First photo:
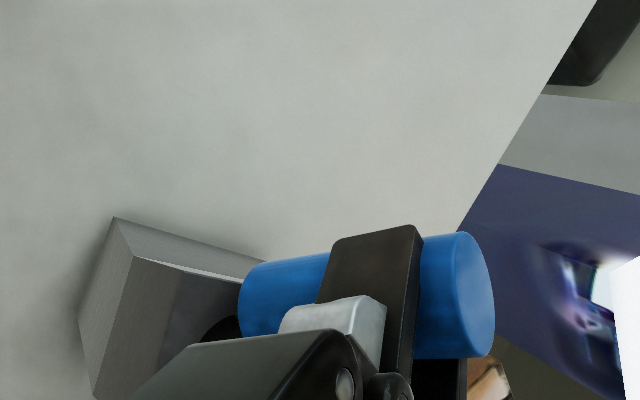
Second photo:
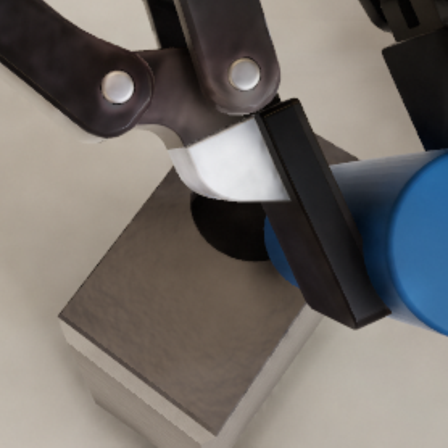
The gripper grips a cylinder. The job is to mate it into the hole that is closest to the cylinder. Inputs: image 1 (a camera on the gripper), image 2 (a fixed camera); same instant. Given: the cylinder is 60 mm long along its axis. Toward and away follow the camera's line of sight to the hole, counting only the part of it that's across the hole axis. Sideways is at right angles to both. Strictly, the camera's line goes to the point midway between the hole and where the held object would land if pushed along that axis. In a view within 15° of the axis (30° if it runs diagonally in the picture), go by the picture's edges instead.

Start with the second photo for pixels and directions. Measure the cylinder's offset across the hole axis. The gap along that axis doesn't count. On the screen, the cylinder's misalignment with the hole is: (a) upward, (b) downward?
(b) downward

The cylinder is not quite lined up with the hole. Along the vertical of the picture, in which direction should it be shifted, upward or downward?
Upward

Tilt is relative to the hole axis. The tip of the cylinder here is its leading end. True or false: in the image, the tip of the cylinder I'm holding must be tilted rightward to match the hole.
True

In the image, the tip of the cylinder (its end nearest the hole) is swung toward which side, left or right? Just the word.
left

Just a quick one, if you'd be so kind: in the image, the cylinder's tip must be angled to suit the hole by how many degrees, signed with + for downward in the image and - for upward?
+20.4°

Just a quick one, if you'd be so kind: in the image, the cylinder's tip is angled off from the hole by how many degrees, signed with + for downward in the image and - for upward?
-20.4°

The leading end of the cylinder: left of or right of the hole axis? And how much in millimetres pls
right, 13.7 mm
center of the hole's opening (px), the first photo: [236, 363]
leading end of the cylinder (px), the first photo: [270, 311]
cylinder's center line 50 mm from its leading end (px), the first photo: [434, 296]
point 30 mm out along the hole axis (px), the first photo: [299, 395]
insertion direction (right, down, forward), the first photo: [-0.66, -0.03, 0.75]
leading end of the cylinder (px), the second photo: [326, 230]
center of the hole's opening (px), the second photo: [252, 202]
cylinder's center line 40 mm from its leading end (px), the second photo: [416, 238]
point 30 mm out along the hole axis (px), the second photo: [276, 151]
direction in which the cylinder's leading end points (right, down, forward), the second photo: [0.01, 0.02, 1.00]
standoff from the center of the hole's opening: 9.6 mm
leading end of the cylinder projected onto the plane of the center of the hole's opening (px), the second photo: [316, 243]
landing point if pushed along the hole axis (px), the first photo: [251, 304]

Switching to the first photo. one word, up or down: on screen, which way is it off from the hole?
up
